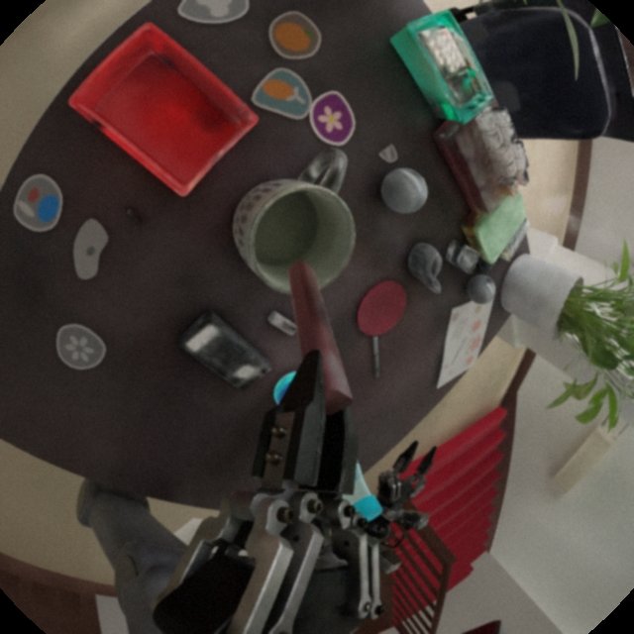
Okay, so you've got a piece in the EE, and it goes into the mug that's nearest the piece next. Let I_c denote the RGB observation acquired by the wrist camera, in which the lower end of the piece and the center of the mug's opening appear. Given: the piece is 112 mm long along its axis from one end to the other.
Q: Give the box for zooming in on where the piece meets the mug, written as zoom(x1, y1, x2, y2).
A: zoom(170, 90, 420, 340)
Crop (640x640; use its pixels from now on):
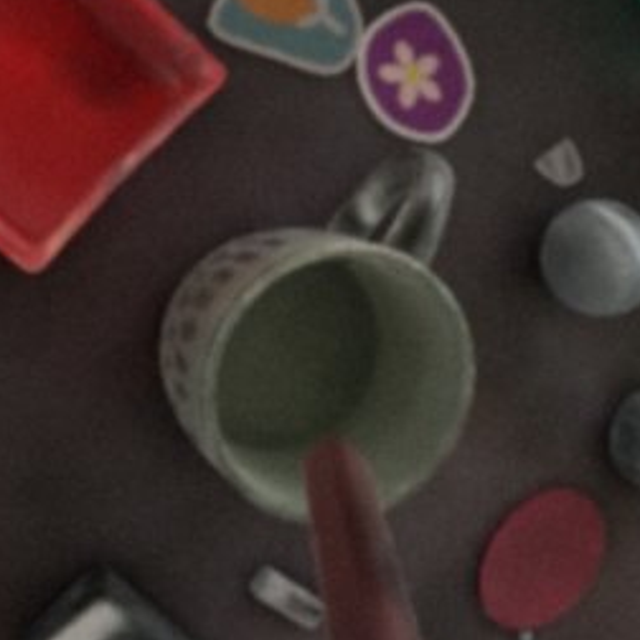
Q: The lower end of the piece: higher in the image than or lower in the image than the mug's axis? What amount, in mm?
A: 11.8 mm lower
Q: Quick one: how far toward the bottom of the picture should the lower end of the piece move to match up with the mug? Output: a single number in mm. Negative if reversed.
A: -11.8
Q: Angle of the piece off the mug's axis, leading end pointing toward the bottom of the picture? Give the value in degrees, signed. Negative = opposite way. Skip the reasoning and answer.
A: -8.4
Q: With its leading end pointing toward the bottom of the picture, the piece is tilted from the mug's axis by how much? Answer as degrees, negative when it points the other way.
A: -8.4
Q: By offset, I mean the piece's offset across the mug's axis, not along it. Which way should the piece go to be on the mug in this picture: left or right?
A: right
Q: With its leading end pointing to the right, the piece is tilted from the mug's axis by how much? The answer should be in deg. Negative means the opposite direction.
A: 14.4
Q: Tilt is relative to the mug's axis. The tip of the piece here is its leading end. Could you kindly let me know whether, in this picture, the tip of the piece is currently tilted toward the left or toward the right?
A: The tip is tilted toward the right.
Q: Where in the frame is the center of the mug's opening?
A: (347, 389)
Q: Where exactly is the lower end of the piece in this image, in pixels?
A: (335, 465)
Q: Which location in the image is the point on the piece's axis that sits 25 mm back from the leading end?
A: (346, 513)
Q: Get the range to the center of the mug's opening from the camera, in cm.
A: 24.0 cm
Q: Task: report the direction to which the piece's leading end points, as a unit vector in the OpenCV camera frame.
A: [-0.16, -0.61, 0.77]
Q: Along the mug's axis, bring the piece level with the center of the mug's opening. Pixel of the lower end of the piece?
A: (297, 431)
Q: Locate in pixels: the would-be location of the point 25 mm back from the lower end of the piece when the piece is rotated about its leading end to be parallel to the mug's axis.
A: (370, 497)
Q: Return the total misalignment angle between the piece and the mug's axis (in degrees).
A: 16.8
